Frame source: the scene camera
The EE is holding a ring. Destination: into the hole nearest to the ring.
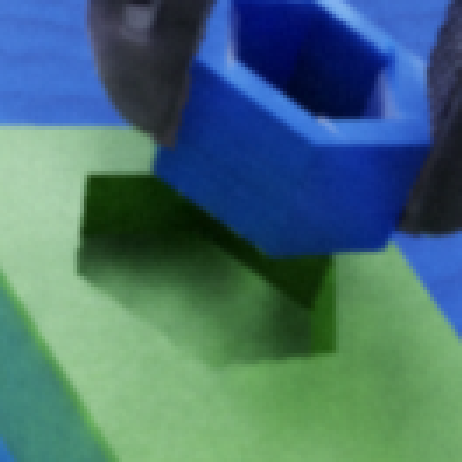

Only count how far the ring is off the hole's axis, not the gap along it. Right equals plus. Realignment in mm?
-1.9 mm
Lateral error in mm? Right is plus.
1.9 mm
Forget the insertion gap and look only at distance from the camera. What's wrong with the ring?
Too far from the camera.
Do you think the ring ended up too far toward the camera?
No
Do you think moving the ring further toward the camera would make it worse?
No
